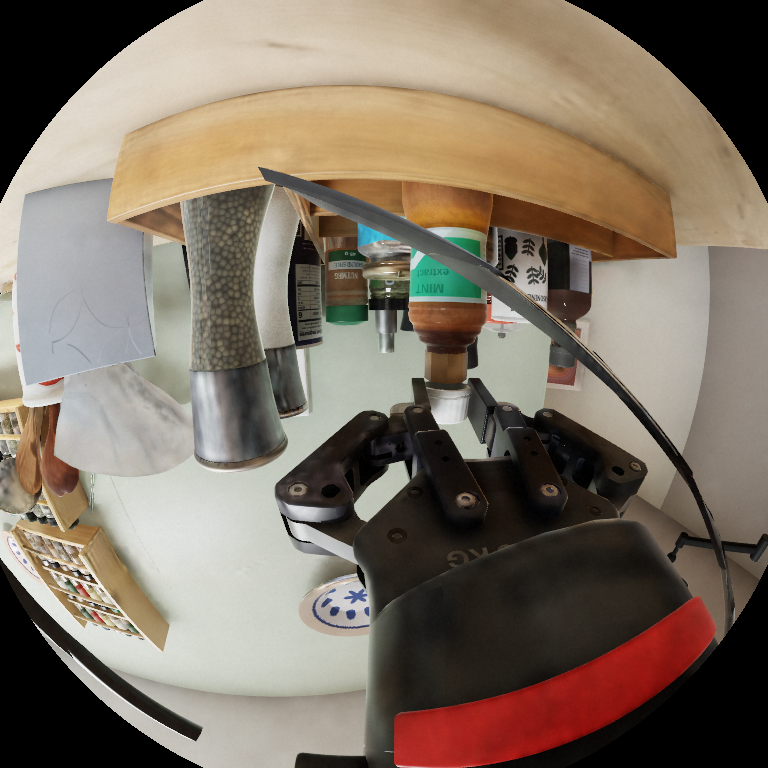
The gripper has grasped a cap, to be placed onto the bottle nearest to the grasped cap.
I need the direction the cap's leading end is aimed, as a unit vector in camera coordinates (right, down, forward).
[0.01, -0.98, -0.20]
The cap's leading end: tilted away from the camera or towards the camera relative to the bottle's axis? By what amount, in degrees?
4 deg away
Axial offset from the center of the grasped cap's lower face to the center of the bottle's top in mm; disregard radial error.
3 mm
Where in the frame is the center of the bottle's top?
(445, 378)
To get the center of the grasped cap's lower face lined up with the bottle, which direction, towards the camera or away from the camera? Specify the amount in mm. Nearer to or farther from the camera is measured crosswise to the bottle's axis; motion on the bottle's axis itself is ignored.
Can't tell exactly from this view: somewhere between 5 mm towards and 6 mm away. I'd look again from closer, or from another side.
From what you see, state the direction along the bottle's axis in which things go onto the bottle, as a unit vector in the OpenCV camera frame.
[-0.01, -0.97, -0.26]
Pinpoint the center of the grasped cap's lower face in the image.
(445, 385)
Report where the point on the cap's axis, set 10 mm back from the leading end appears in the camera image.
(444, 401)
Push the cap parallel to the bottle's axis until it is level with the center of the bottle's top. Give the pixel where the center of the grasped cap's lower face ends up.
(445, 379)
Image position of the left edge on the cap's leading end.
(419, 383)
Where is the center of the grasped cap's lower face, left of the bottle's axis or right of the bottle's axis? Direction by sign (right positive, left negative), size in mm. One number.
0
